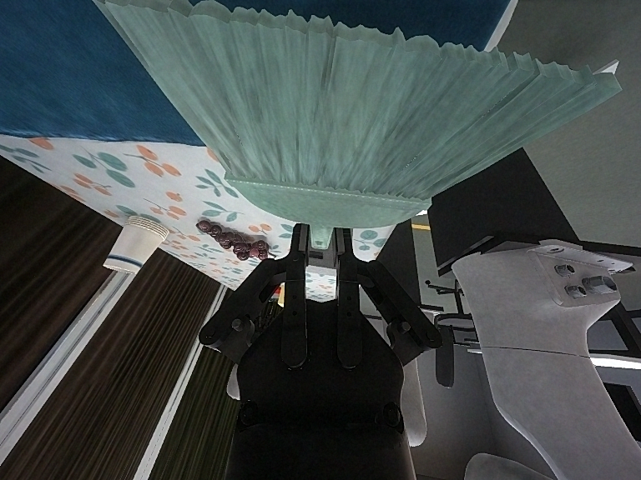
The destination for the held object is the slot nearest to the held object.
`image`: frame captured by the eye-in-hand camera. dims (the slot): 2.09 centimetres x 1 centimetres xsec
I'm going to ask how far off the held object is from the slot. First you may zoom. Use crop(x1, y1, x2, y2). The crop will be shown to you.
crop(290, 180, 390, 280)
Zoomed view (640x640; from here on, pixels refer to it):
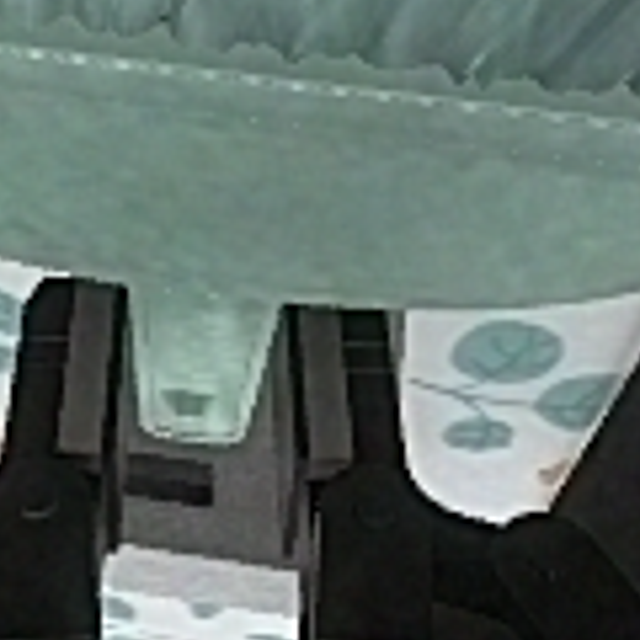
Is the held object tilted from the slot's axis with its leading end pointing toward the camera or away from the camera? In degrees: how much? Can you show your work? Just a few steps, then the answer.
If it were straight, the held object would be seen about 27° from end-on
It's seen about 15° from end-on
Its rear end leans 27 - 15 = 12° toward the camera, so its leading end points away from the camera
So: 12° away
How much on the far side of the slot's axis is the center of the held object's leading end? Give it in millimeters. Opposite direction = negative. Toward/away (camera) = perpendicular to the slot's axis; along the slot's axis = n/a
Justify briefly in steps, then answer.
Leading end at (193, 421), slot at (164, 478)
Gap along the axis ≈ 27.7 mm
Pushed straight in, it lands at (184, 481)
Its miss has a component of 0.5 px toward the camera
Scale that way ≈ 4.47 px/mm
Offset = 0.5 / 4.47 = 0.1 mm
So: -0.1
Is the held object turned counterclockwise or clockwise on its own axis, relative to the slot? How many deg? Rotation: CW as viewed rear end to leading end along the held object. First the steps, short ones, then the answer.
Across its leading end, its midline runs from (158, 417) to (228, 425)
Matched to the slot, that would run from (159, 416) to (228, 427)
So it's rolled about 2° counterclockwise
So: 2° counterclockwise
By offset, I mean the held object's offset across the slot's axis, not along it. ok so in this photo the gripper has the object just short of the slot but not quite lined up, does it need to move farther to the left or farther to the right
farther to the left
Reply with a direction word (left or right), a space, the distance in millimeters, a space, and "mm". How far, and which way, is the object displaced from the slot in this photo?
right 4.1 mm
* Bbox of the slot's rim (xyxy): [110, 448, 218, 508]
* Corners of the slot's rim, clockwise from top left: (118, 448), (218, 464), (211, 508), (110, 492)
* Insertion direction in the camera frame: [-0.07, 0.47, 0.88]
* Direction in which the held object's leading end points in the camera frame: [-0.05, 0.29, 0.95]
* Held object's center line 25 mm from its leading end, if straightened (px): (203, 354)
